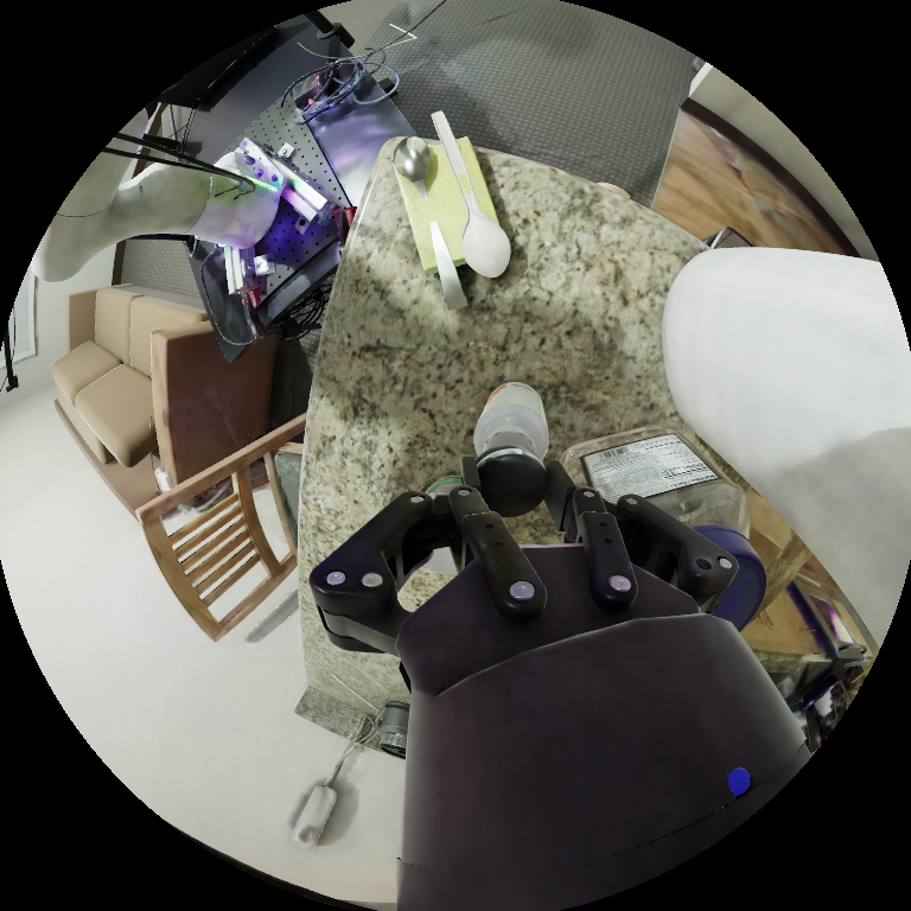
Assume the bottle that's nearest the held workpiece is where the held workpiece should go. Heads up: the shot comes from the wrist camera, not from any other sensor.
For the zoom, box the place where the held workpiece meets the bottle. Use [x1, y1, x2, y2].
[440, 400, 580, 540]
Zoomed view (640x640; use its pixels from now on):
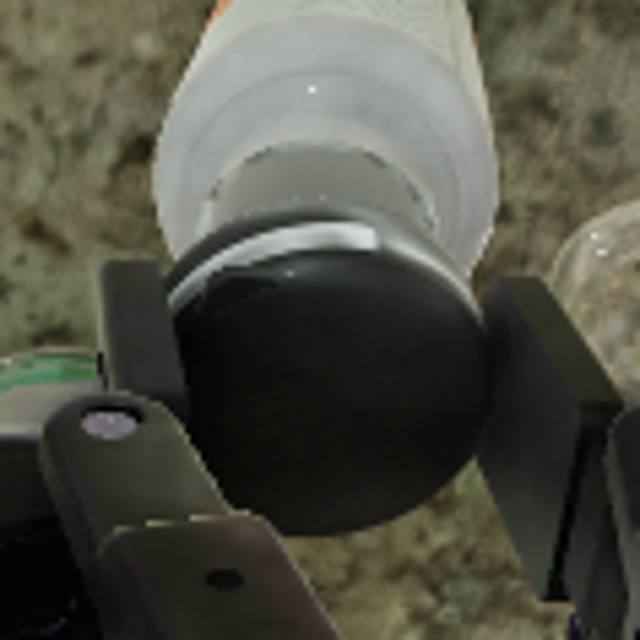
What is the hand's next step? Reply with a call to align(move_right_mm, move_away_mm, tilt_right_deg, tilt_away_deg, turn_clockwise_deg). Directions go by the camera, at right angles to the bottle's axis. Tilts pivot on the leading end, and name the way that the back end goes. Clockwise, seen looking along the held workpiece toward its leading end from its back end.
align(-0.7, -2.8, -11, -9, 0)
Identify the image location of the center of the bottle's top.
[316, 254]
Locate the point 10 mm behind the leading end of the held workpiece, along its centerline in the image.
[319, 393]
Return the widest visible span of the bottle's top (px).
245
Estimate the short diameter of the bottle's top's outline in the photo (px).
223
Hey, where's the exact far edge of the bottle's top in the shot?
[301, 363]
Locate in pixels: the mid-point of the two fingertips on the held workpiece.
[311, 347]
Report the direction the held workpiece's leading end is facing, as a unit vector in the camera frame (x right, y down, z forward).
[0.03, -0.55, 0.83]
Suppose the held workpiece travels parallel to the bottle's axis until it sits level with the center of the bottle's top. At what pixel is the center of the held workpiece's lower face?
[318, 275]
